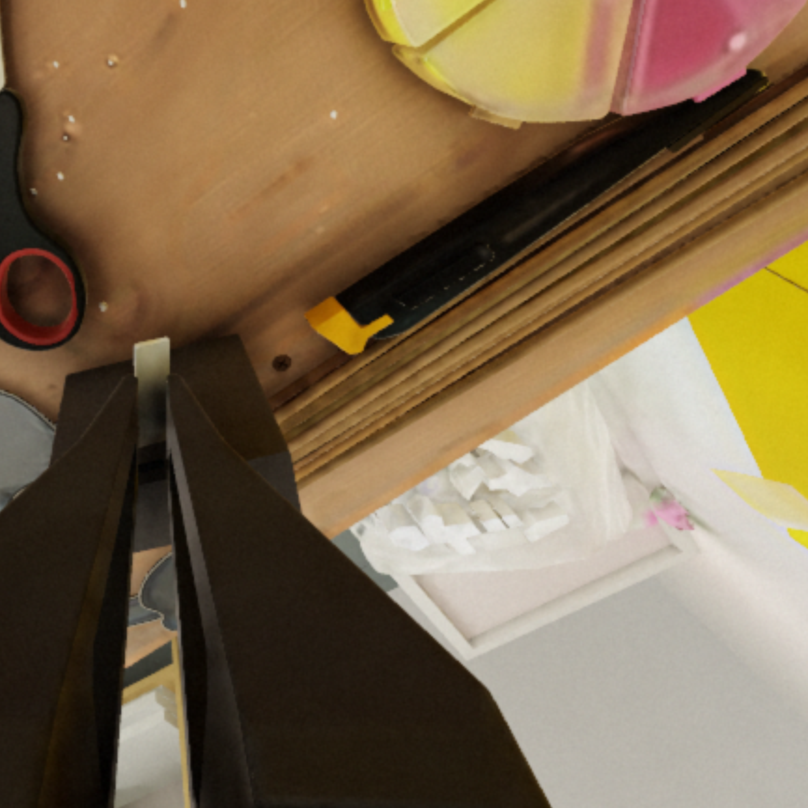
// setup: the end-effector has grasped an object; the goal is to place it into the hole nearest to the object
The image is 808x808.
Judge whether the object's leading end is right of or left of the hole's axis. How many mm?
3.6 mm right
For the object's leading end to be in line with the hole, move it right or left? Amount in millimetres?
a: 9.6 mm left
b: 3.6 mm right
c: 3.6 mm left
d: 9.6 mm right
c
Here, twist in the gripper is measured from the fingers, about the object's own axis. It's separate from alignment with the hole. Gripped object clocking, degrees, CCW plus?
+17°
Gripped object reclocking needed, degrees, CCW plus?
-17°
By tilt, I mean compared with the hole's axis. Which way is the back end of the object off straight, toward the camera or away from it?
Toward the camera, by 4°.
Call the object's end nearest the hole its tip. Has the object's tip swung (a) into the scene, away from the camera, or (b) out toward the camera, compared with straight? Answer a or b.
a
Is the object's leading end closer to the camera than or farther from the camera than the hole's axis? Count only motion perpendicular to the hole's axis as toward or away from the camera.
Farther
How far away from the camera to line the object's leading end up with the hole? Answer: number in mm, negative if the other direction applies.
-3.8
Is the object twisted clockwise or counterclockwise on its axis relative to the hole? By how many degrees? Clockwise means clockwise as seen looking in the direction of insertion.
13° counterclockwise
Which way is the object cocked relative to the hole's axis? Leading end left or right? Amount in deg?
13° left
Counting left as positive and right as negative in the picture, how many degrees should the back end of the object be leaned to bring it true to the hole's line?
13°
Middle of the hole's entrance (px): [145, 467]
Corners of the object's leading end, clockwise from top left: [135, 443], [167, 435], [170, 440], [137, 448]
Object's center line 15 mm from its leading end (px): [151, 393]
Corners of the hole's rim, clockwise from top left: [126, 467], [163, 458], [164, 467], [126, 475]
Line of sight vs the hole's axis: 43°
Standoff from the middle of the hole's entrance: 2.6 mm
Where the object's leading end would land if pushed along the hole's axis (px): [155, 449]
